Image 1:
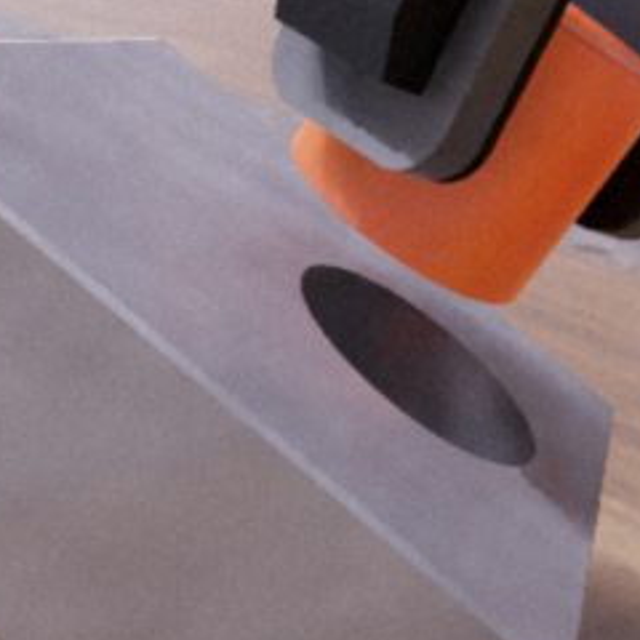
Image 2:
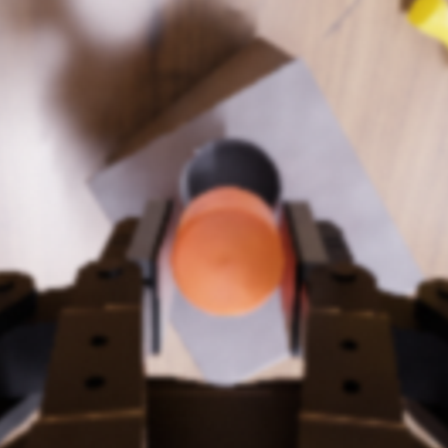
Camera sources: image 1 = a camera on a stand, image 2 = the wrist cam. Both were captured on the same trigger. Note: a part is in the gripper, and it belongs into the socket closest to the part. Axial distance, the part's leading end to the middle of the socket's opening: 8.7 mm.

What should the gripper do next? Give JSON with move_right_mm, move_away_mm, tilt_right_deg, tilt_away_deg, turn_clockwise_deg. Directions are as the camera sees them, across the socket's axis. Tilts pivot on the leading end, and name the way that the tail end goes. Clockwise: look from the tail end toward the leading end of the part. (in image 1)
{"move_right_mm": 10.0, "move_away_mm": -6.3, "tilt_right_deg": 2, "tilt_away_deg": 3, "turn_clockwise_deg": 0}
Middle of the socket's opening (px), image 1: [420, 360]
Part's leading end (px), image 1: [405, 217]
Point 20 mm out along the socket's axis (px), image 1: [553, 201]
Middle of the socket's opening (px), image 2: [230, 189]
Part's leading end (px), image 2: [228, 237]
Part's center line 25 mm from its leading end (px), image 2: [227, 263]
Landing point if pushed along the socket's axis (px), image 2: [230, 230]
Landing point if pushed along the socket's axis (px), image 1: [353, 282]
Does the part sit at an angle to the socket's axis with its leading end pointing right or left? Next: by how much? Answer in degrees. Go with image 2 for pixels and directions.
Left, 3°
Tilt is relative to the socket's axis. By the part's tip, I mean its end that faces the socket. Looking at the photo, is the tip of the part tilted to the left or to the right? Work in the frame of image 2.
To the left.
